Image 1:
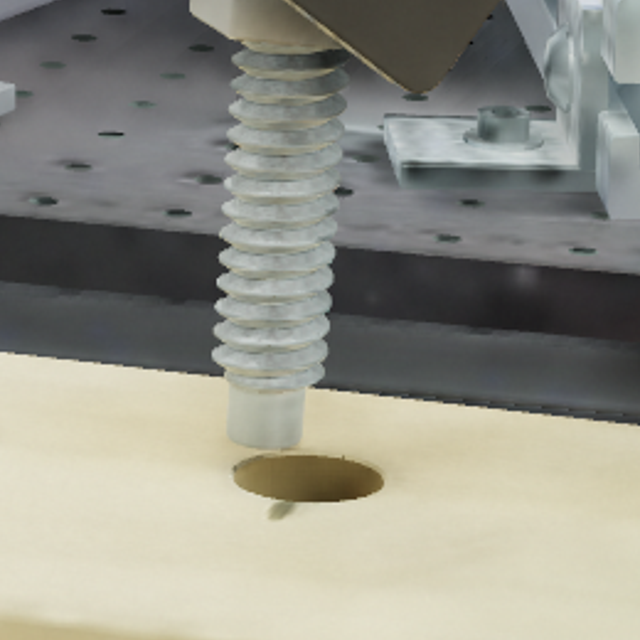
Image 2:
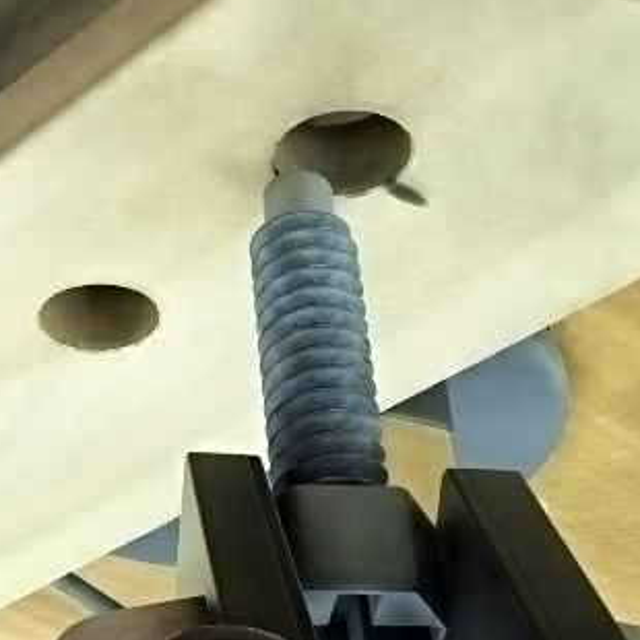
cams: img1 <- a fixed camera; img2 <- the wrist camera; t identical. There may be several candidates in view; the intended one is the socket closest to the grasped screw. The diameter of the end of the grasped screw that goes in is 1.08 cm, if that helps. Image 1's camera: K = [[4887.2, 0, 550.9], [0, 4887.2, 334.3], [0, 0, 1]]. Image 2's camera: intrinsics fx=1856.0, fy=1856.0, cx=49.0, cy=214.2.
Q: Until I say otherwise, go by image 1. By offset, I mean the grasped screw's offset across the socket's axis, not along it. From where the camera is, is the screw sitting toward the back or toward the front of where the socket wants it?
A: back
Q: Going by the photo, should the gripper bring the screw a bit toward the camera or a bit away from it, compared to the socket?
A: A bit toward the camera, 3.2 mm.
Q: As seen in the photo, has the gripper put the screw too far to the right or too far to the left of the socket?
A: It has put it too far to the left.
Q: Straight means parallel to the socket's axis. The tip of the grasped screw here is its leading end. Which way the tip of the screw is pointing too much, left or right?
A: It points too much to the left.
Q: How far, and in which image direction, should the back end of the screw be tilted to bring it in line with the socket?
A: 2° to the left
